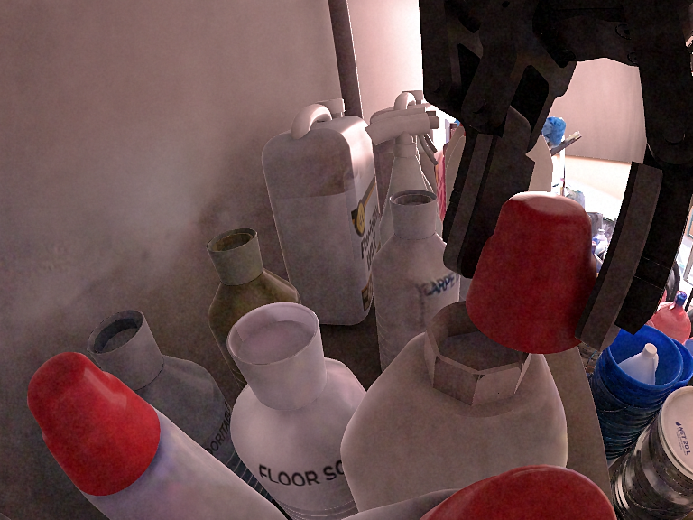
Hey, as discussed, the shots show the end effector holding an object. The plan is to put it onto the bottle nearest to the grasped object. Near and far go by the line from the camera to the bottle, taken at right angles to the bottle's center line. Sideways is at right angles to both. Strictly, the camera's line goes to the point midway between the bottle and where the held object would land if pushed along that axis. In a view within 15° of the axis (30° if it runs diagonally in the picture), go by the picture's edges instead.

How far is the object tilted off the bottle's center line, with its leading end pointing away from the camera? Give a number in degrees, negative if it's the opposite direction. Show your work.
If it were straight, the object would be seen about 54° from end-on
It's seen about 53° from end-on
Its back end leans 54 - 53 = 1° nearer to the camera, so its leading end points further from the camera
=> +1

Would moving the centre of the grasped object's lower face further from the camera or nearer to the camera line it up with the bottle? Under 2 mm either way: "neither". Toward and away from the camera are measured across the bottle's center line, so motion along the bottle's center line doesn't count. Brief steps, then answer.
Leading end at (530, 307), bottle at (481, 332)
Gap along the axis ≈ 2.9 mm
Pushed straight on, it lands at (528, 316)
Its miss has a component of 23.7 px further from the camera
Scale that way ≈ 2.51 px/mm
Offset = 23.7 / 2.51 = 9.4 mm
=> nearer

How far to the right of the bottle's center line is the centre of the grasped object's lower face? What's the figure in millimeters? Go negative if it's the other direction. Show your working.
Leading end at (530, 307), bottle at (481, 332)
Gap along the axis ≈ 2.9 mm
Pushed straight on, it lands at (528, 316)
Its miss has a component of 42.5 px to the right
Scale that way ≈ 3.79 px/mm
Offset = 42.5 / 3.79 = 11.2 mm
=> +11.2
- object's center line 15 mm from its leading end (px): (540, 256)
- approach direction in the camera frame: [0.13, 0.87, 0.48]
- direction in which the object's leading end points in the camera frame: [0.13, 0.86, 0.49]
